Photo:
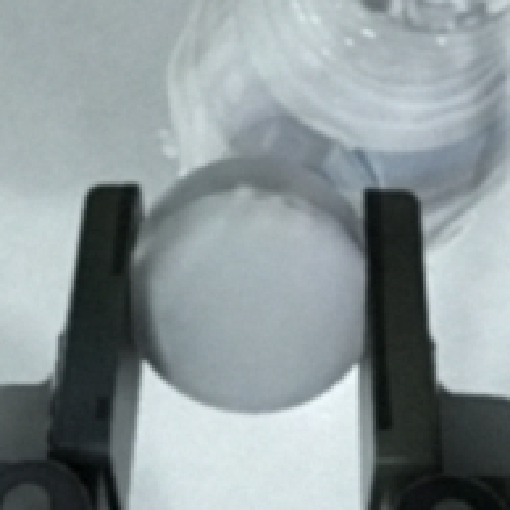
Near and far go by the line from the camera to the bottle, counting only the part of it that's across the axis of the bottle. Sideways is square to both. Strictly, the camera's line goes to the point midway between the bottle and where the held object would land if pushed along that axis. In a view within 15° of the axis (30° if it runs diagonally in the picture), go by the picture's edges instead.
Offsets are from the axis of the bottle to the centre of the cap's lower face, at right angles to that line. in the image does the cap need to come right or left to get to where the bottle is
right
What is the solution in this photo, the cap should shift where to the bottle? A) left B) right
B
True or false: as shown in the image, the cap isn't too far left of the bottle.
False
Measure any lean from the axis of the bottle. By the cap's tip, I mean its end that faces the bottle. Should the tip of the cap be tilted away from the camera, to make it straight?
No
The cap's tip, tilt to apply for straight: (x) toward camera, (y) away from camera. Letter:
x
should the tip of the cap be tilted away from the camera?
no
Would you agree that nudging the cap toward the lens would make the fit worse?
Yes
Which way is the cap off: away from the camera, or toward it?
toward
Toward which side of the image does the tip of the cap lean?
Left
